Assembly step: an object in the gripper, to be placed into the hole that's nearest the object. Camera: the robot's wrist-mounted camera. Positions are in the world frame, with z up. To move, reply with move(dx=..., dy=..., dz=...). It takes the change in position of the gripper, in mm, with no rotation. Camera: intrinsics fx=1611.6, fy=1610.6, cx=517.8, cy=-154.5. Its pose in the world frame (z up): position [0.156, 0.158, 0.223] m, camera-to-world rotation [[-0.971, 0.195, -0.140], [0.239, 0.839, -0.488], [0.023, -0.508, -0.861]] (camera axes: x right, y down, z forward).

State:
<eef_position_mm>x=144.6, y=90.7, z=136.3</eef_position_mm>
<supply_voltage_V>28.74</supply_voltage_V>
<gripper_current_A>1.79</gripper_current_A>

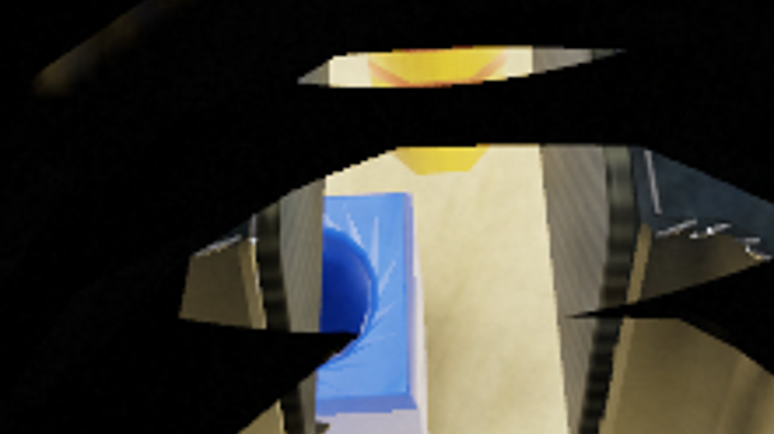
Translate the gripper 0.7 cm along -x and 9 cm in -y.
move(dx=-7.0, dy=-90.0, dz=0.0)
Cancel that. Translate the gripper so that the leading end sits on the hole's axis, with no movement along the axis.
move(dx=16.5, dy=3.6, dz=0.0)
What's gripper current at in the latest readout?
1.79 A
